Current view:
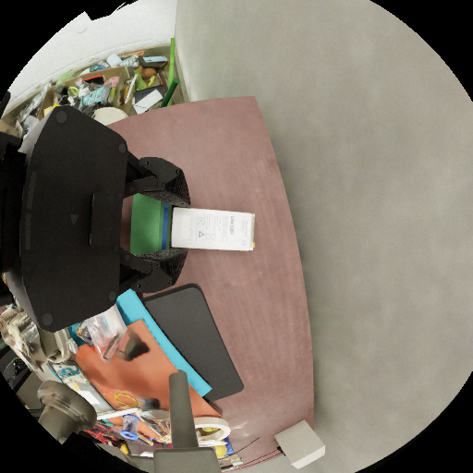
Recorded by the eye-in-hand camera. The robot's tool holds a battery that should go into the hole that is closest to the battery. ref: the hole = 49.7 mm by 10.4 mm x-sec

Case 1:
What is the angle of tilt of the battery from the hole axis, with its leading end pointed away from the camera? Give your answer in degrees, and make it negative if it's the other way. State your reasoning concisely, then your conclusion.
If it were straight, the battery would be seen about 65° from end-on
It's seen about 84° from end-on
Its rear end leans 84 - 65 = 19° away from the camera, so its leading end points towards the camera
Answer: -19
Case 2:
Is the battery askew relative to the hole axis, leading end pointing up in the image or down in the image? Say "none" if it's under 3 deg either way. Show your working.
Leading end at [172, 226]
50 mm back along its center line: [216, 229]
If it were straight, that would be at [216, 230]
The difference has a component of 0.7 px up in the image
At about 0.93 px/mm, that's 0.7 / 0.93 = 0.8 mm
Its rear end leans asin(0.8 / 50) = 1° that way, so its leading end points down in the image
Answer: none
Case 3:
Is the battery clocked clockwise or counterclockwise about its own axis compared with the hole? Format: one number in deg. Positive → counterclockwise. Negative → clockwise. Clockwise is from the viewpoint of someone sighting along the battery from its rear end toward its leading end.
-4
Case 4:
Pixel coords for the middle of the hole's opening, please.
[164, 229]
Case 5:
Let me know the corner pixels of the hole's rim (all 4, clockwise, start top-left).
[164, 205], [168, 206], [166, 251], [161, 252]
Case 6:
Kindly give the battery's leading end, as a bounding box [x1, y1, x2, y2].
[170, 206, 173, 247]
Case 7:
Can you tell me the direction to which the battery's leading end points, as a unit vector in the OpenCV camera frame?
[-0.97, -0.06, -0.25]
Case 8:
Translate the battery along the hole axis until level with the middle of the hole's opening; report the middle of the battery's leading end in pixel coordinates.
[168, 226]
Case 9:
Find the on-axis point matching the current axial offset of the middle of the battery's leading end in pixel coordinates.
[169, 229]
